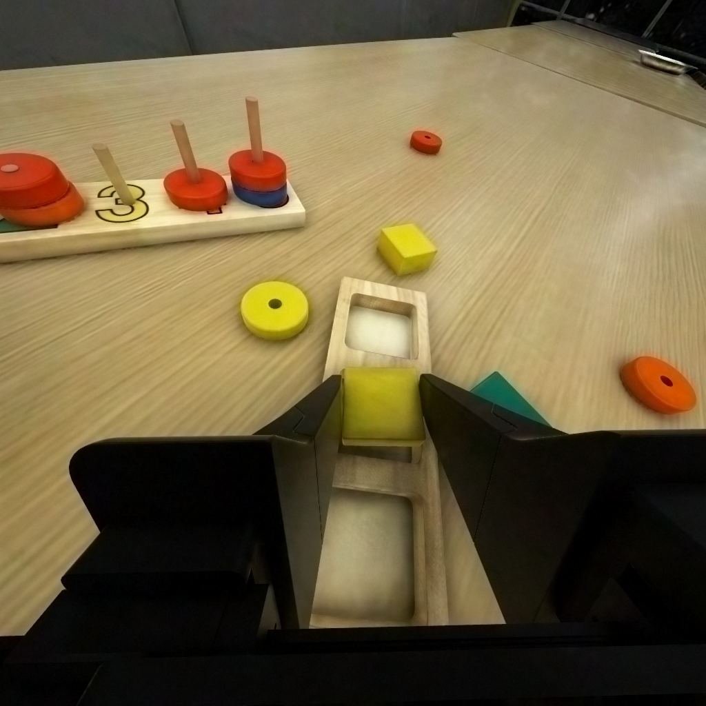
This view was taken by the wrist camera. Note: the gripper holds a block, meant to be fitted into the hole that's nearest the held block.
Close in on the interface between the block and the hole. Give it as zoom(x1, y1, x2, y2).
zoom(290, 330, 460, 500)
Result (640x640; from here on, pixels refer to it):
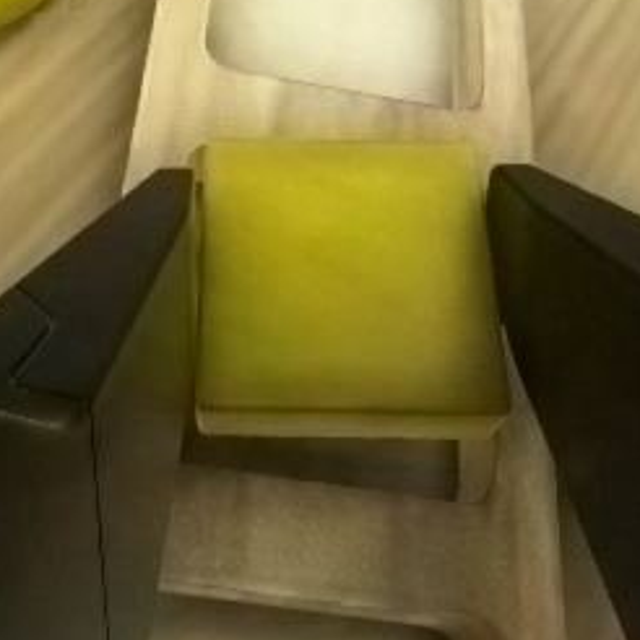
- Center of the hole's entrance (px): (332, 308)
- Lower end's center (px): (338, 300)
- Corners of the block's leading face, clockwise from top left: (206, 178), (459, 181), (491, 441), (197, 437)
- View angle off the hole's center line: 24°
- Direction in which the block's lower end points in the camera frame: [-0.01, 0.55, 0.83]
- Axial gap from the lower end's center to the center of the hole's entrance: 0.31 cm
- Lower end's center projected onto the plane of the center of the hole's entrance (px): (331, 308)
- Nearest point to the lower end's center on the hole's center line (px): (338, 300)
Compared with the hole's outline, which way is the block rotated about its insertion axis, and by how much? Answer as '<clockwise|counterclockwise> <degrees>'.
counterclockwise 5
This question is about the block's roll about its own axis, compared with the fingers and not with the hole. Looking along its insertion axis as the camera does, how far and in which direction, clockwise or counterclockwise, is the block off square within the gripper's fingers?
It's 2° clockwise off square in the fingers.
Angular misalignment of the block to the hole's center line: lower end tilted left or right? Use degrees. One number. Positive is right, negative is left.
9
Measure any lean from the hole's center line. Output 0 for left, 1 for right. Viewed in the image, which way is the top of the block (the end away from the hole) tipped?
0
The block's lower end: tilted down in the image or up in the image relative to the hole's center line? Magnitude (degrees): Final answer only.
Down, 2°
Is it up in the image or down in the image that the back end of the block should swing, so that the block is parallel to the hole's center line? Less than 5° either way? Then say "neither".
neither
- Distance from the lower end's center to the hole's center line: 0.00 cm
